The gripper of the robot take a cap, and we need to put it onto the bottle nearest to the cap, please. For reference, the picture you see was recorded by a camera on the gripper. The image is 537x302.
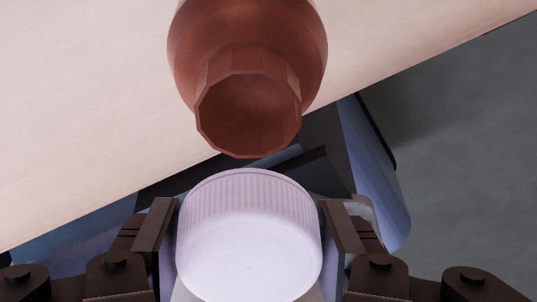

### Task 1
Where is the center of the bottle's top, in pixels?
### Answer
(248, 116)
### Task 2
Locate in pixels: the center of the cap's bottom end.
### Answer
(248, 219)
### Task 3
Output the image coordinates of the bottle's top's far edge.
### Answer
(248, 159)
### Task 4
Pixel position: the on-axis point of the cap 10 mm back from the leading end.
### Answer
(248, 243)
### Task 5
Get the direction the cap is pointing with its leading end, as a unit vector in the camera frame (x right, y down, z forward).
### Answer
[-0.02, -0.59, 0.81]
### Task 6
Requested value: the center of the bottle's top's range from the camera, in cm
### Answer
17.4 cm
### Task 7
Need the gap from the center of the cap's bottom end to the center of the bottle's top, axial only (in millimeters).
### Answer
30
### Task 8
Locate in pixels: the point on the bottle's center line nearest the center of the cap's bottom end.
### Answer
(247, 177)
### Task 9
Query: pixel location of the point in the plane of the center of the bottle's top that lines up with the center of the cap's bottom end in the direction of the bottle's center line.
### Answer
(249, 156)
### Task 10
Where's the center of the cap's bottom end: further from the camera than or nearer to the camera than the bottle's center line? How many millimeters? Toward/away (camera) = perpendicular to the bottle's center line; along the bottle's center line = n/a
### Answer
17 mm further
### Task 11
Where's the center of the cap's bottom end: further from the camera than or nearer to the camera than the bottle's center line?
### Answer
further
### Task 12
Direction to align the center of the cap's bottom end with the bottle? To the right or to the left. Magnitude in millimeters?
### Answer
0 mm
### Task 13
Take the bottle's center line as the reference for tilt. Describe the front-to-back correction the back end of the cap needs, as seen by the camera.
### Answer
Leaning away from the camera
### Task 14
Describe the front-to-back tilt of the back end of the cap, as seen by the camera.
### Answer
Leaning toward the camera
